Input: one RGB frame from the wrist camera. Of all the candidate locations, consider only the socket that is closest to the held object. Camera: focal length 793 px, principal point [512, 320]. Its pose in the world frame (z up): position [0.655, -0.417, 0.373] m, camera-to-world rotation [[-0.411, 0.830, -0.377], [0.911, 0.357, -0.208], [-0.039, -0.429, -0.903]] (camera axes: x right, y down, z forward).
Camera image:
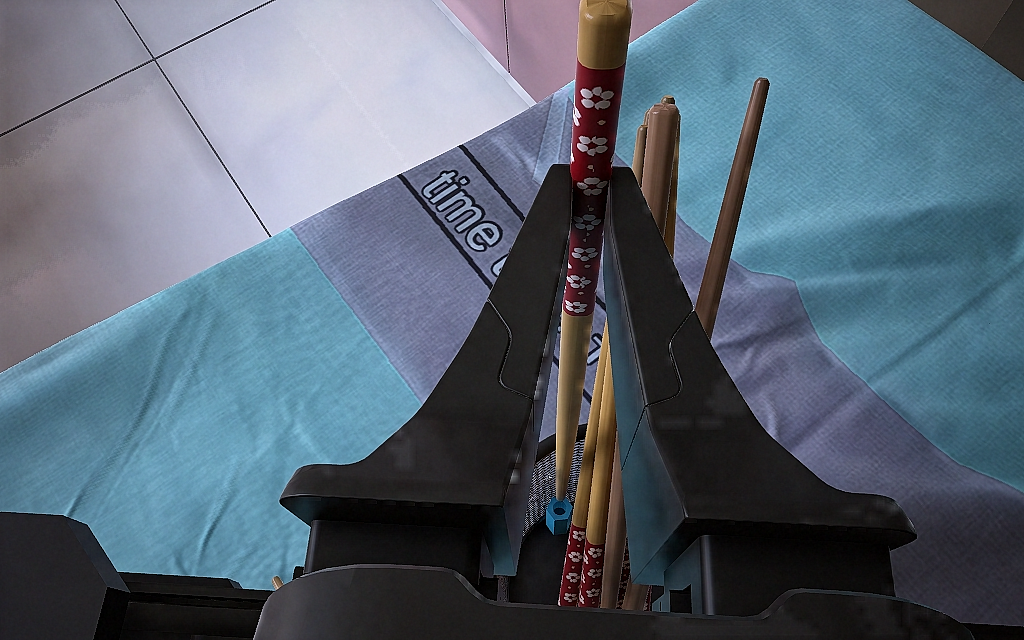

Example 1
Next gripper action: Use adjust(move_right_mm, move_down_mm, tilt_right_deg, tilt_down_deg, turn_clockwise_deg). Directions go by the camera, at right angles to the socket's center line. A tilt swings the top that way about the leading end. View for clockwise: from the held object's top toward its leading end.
adjust(-0.1, 0.5, -1, 4, 0)
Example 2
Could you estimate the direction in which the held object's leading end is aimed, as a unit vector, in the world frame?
[0.07, 0.02, -1.00]
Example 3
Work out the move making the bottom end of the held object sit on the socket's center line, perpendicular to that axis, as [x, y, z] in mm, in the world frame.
[0.5, 0.1, 0.0]
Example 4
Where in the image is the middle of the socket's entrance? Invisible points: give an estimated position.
[559, 508]
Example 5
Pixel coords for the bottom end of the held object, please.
[560, 497]
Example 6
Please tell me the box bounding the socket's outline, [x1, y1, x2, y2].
[552, 501, 566, 515]
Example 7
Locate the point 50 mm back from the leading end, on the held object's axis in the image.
[564, 454]
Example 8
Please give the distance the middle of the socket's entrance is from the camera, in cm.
34.6 cm
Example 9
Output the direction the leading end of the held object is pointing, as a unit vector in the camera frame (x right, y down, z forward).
[0.03, 0.49, 0.87]
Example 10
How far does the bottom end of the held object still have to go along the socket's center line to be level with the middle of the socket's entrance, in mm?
Unclear when looking along the axis: about 7 to 43 mm. A side view would settle it.
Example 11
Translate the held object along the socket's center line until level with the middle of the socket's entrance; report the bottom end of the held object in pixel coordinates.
[559, 506]
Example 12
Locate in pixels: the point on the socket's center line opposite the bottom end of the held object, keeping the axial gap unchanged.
[560, 498]
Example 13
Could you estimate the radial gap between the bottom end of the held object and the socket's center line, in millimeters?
1 mm
